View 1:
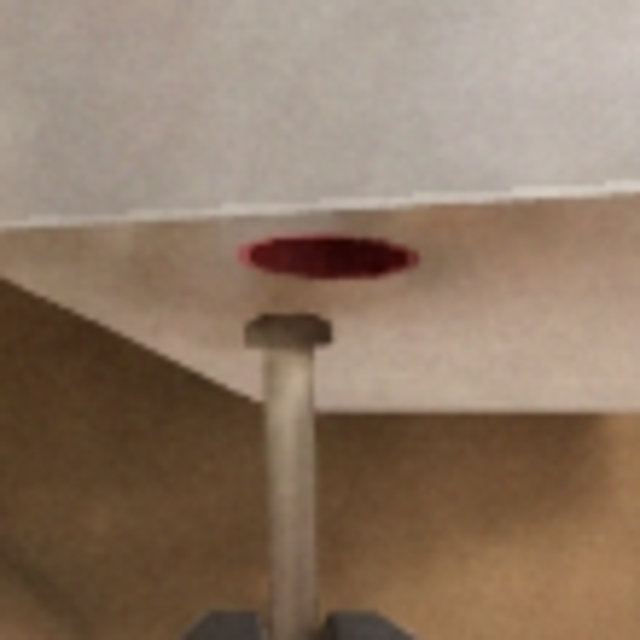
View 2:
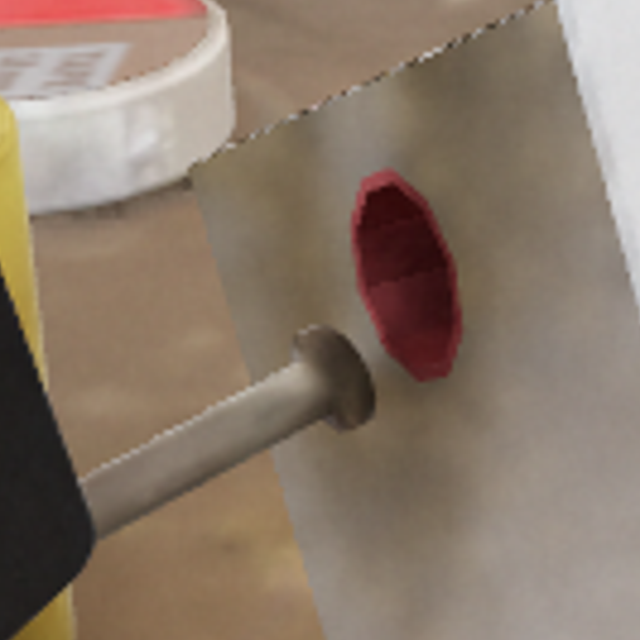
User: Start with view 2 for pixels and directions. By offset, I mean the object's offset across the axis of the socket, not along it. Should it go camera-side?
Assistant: Yes.

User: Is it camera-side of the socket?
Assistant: No.

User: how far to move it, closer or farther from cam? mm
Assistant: closer, 4.2 mm

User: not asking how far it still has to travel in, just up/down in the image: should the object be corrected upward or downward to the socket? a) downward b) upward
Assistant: b

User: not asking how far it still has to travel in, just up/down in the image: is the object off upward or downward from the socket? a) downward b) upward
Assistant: a

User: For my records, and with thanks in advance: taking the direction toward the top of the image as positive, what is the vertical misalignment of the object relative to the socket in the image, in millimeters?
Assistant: -4.4 mm

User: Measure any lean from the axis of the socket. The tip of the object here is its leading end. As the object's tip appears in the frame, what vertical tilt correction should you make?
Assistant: Tip tilted down

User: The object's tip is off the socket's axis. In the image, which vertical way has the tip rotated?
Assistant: Up

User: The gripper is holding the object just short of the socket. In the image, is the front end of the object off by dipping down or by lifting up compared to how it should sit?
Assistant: up
